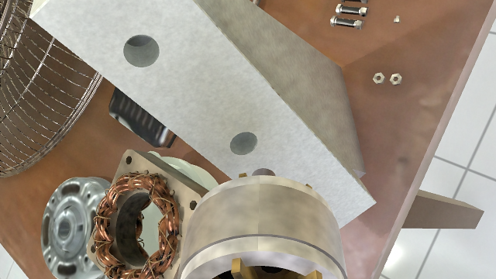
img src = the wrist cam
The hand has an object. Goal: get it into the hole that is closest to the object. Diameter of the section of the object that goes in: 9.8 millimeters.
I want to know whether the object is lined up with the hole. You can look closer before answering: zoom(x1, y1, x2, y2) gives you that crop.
zoom(170, 70, 350, 250)
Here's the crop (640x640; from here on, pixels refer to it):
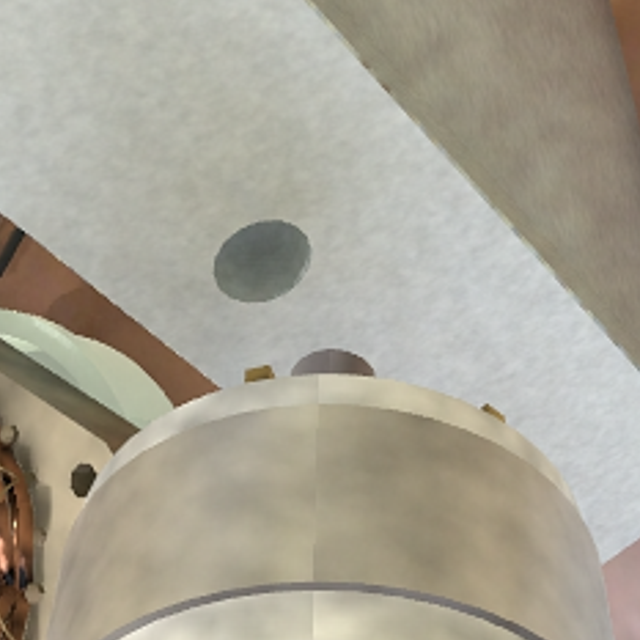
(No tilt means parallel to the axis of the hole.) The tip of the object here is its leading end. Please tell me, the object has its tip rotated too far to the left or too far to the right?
Too far to the right.
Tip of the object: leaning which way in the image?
Right
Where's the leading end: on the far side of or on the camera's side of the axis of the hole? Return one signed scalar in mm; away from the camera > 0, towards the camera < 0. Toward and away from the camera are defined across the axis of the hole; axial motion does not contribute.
-2.3
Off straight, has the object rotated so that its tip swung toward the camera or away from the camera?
Away from the camera
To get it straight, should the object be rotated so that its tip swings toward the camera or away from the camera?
Toward the camera
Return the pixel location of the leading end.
(332, 382)
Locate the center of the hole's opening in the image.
(262, 262)
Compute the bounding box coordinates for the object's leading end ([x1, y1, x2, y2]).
[288, 348, 377, 414]
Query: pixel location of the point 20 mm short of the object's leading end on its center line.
(330, 512)
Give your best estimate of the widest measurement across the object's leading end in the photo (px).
89
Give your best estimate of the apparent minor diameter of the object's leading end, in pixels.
65
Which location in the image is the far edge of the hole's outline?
(279, 297)
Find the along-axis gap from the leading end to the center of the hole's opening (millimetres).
26.9
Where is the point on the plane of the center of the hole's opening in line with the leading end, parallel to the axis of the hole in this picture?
(268, 244)
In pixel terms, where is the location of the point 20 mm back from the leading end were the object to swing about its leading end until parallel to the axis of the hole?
(391, 507)
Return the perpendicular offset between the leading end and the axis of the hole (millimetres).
2.8
